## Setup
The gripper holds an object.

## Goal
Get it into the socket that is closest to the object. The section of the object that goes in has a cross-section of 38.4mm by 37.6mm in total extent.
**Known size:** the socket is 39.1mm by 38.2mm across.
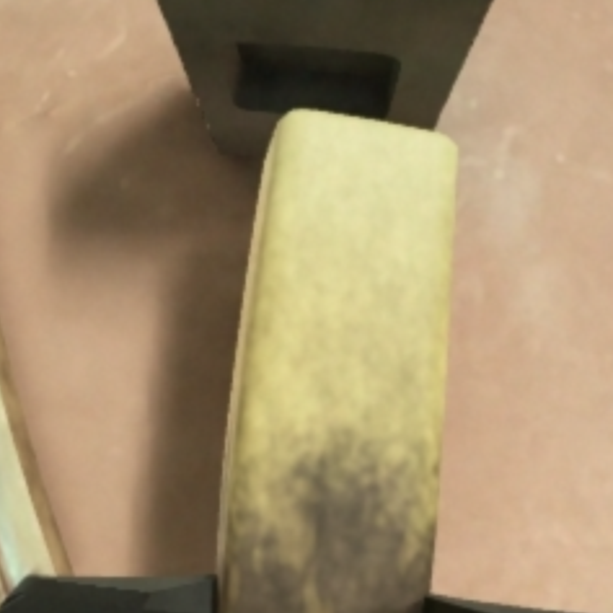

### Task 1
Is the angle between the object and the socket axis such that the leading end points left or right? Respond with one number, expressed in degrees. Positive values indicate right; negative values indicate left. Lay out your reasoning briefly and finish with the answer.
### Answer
Leading end at x=355, y=146
50 mm back along its center line: x=332, y=374
If it were straight, that would be at x=335, y=374
The difference has a component of 3.2 px left
At about 4.79 px/mm, that's 3.2 / 4.79 = 0.7 mm
Its tail end leans asin(0.7 / 50) = 1° that way, so its leading end points right
Answer: 1
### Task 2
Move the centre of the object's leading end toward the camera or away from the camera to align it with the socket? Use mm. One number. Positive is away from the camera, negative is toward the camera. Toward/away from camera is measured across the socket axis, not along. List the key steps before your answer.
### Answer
Leading end at x=355, y=146, socket at x=309, y=84
Gap along the axis ≈ 14.8 mm
Pushed straight in, it lands at x=361, y=85
Its miss has a component of 3.8 px toward the camera
Scale that way ≈ 1.76 px/mm
Offset = 3.8 / 1.76 = 2.2 mm
Answer: 2.2
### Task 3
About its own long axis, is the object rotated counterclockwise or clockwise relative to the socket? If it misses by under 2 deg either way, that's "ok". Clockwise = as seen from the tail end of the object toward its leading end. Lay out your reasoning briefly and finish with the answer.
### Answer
Across its leading end, its midline runs from x=274, y=134 to x=433, y=160
Matched to the socket, that would run from x=274, y=138 to x=436, y=156
So it's rolled about 9° clockwise
Answer: clockwise
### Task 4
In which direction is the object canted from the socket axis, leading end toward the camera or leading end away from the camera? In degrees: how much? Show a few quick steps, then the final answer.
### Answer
If it were straight, the object would be seen about 71° from end-on
It's seen about 70° from end-on
Its tail end leans 71 - 70 = 1° toward the camera, so its leading end points away from the camera
Answer: 1 deg away
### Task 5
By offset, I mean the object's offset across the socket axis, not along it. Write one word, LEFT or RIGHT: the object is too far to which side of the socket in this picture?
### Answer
RIGHT
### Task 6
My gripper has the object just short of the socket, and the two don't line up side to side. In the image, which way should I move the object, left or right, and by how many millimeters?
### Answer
Left, 11.6 mm
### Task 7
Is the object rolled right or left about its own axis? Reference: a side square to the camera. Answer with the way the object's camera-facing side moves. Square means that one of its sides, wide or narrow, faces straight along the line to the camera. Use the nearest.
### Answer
right
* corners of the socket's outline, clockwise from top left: x=215, y=41, x=404, y=55, x=386, y=122, x=234, y=110
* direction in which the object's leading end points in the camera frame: [0.09, -1.00, 0.00]
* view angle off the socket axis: 66 deg
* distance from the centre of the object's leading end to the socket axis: 11.8 mm
